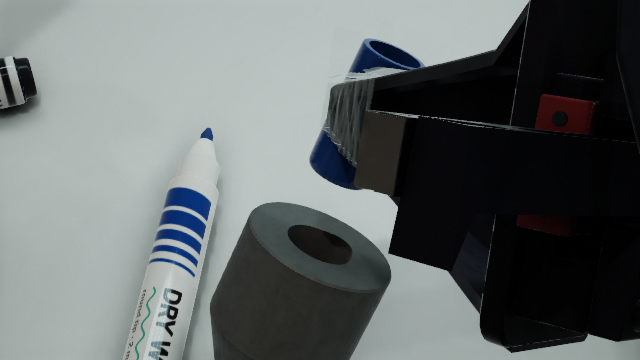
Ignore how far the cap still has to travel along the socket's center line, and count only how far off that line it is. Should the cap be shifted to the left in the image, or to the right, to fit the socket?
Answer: It should be shifted to the right.
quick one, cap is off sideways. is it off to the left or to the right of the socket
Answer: to the left
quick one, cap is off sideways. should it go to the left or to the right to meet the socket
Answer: to the right
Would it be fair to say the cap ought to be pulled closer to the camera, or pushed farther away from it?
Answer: pushed
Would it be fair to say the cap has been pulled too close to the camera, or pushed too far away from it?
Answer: pulled
